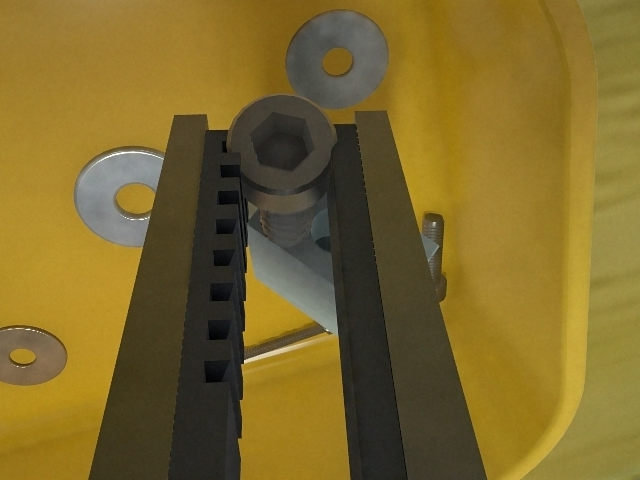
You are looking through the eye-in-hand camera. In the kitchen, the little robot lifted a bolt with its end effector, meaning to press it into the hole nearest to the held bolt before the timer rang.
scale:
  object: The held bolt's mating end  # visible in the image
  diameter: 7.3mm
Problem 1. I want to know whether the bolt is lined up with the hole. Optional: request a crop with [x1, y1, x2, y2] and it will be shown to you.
[180, 140, 400, 360]
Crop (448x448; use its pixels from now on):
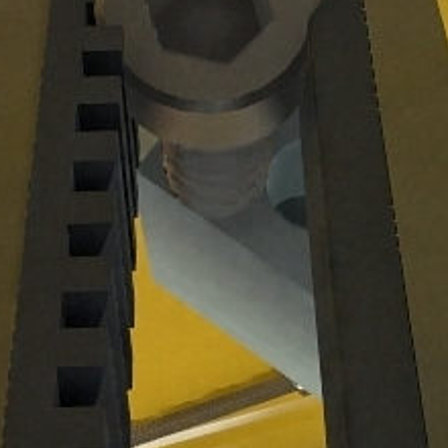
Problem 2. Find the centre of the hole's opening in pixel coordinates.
(315,182)
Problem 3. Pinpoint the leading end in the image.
(217,168)
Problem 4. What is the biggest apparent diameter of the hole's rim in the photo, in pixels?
98
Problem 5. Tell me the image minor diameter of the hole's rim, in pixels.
93
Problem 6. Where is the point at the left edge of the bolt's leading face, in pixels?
(165,163)
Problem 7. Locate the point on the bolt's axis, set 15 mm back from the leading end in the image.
(213,95)
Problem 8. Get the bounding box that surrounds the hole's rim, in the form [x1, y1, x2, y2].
[266, 136, 364, 230]
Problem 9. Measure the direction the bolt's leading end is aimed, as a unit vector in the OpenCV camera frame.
[-0.03, 0.27, 0.96]
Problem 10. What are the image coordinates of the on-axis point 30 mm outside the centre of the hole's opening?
(345,41)
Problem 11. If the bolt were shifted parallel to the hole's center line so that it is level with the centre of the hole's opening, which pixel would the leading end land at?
(217,232)
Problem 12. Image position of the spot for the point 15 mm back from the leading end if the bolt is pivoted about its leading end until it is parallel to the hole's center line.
(216,93)
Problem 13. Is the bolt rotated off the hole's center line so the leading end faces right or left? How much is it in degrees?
1° right
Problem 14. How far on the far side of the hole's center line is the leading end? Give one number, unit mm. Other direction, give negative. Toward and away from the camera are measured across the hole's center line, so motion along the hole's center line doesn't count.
-5.2
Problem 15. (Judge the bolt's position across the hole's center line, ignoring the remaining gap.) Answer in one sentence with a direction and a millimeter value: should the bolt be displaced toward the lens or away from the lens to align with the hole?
It should be displaced 5.2 mm away from the lens.
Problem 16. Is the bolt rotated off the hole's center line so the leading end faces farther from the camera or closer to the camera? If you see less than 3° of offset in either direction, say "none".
none
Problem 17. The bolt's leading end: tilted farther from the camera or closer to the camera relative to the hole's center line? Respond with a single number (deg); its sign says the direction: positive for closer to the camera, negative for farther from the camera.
-1
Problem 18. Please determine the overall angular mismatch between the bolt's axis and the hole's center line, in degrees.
1
